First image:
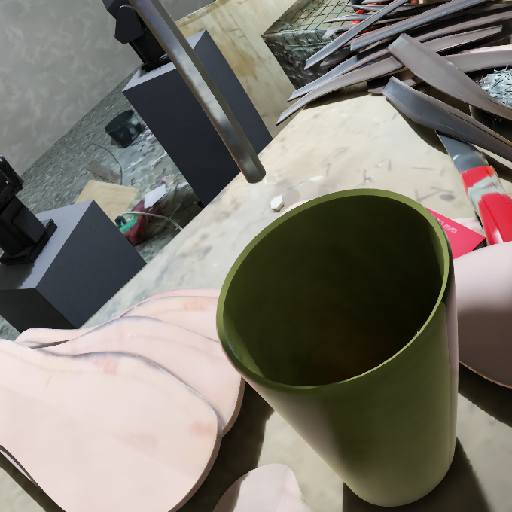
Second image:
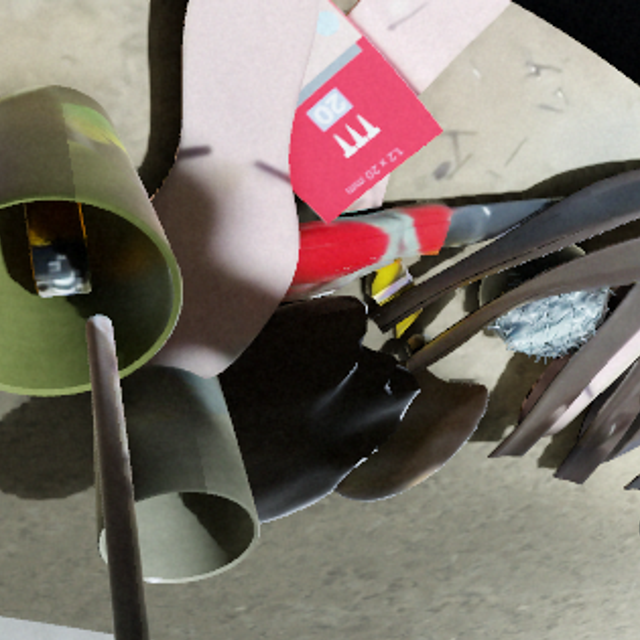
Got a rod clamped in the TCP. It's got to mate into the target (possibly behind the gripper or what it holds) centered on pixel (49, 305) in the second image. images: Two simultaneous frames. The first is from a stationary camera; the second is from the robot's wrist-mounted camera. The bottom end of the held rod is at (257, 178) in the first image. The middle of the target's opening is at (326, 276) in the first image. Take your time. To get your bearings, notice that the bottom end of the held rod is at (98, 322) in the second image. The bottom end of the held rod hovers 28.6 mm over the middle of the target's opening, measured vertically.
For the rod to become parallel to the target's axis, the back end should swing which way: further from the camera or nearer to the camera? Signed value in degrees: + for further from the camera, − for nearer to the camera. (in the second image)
-1
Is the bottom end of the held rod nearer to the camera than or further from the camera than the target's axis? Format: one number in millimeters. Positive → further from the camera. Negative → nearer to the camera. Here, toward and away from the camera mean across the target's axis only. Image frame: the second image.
-14.1
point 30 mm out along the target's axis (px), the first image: (287, 199)
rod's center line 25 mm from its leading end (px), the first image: (215, 107)
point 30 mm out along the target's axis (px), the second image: (51, 371)
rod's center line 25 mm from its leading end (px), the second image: (106, 390)
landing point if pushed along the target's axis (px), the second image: (91, 262)
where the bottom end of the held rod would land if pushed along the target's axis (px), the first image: (296, 247)
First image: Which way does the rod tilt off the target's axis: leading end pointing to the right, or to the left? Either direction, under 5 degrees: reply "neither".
neither
